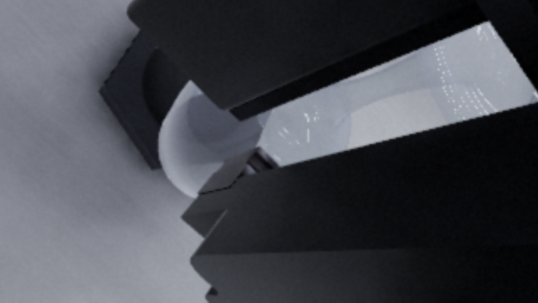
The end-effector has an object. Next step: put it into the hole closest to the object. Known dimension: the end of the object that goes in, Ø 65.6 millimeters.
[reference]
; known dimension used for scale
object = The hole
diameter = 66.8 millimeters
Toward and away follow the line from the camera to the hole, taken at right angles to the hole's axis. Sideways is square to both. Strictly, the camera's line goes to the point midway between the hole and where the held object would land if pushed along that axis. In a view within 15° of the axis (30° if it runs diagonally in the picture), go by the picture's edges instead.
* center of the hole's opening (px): (204, 85)
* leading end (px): (216, 143)
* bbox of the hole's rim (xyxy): [142, 31, 257, 143]
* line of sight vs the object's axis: 23°
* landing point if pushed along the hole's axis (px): (213, 144)
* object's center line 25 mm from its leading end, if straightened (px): (234, 136)
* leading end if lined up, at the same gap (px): (207, 83)
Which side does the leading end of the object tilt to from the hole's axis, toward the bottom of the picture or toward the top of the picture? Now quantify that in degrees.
0°
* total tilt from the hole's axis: 1°
